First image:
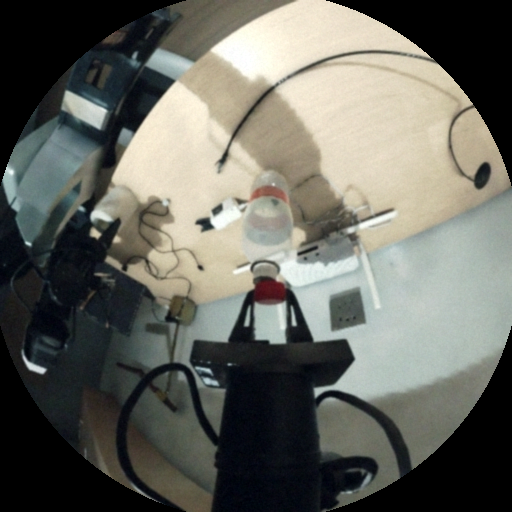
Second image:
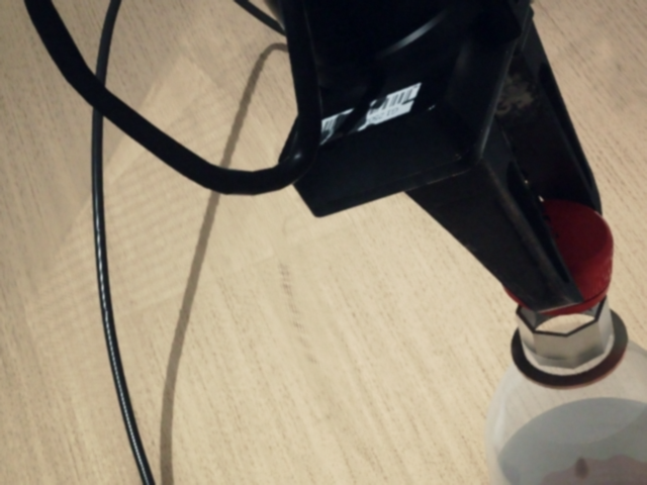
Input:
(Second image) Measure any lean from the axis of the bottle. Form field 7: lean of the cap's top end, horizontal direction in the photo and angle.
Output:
Right, 12.1°
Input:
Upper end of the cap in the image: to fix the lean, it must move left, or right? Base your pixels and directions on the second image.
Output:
left
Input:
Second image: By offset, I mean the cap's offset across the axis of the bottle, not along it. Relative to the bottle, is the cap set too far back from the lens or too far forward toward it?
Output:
Too far back from the lens, 6 mm.
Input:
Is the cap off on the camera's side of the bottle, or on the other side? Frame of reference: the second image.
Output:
the other side
